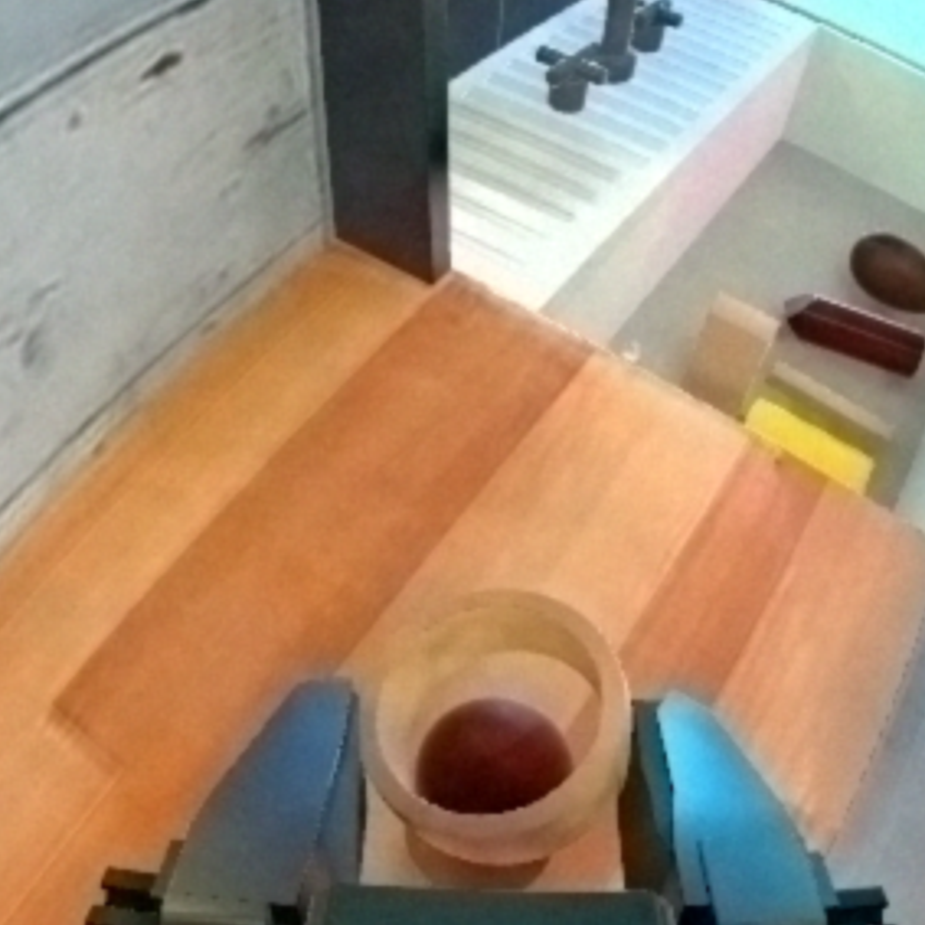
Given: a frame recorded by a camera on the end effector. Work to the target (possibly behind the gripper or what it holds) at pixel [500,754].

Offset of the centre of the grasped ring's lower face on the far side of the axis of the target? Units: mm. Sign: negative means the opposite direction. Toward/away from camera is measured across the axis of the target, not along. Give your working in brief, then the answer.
Leading end at x=506, y=743, target at x=500, y=754
Gap along the axis ≈ 9.8 mm
Pushed straight on, it lands at x=502, y=758
Its miss has a component of 3.2 px to the near side
Scale that way ≈ 5.55 px/mm
Offset = 3.2 / 5.55 = 0.6 mm
Final answer: -0.6
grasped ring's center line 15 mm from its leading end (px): x=486, y=706
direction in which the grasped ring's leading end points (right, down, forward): [0.18, 0.58, 0.79]
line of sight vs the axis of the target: 15 degrees
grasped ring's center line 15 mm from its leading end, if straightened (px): x=514, y=716
